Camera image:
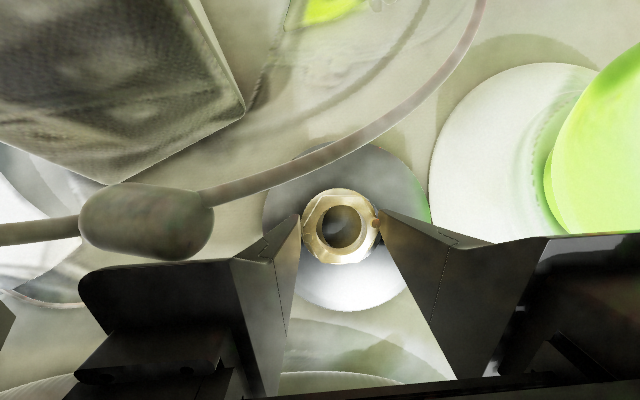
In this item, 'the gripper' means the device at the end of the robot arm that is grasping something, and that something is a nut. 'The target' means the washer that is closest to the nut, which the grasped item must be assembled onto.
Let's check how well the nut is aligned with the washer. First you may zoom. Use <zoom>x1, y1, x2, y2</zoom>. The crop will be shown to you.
<zoom>270, 170, 430, 330</zoom>
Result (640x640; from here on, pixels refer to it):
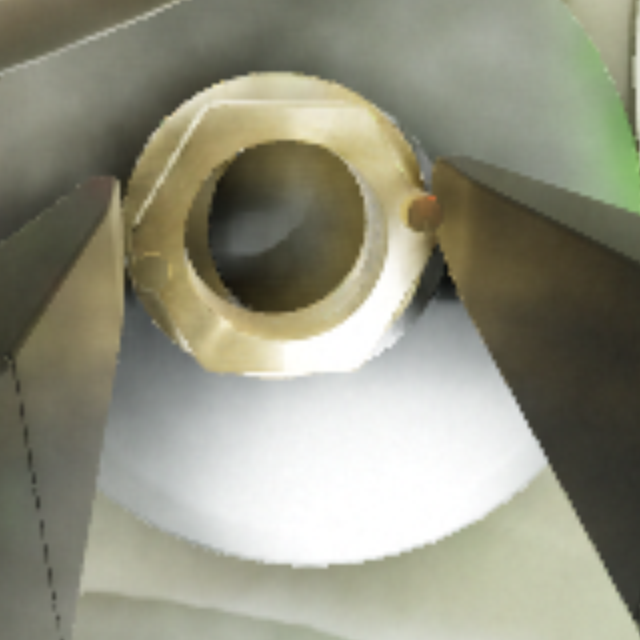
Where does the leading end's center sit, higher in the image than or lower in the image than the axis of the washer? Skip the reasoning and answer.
higher
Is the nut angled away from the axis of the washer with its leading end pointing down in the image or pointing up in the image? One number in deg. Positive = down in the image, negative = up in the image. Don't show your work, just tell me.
-10
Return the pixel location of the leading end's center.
(274, 223)
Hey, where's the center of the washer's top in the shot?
(310, 227)
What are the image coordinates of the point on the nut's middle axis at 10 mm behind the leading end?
(284, 239)
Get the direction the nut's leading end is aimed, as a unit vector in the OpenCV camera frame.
[-0.05, -0.09, 0.99]
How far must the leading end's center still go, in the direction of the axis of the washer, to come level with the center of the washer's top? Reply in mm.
Can't tell exactly when looking along the axis: about 2 to 16 mm. A side view would settle it.
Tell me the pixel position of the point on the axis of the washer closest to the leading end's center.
(317, 229)
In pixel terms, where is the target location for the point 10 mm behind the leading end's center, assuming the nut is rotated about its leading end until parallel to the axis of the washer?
(284, 227)
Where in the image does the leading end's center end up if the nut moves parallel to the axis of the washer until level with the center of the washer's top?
(269, 221)
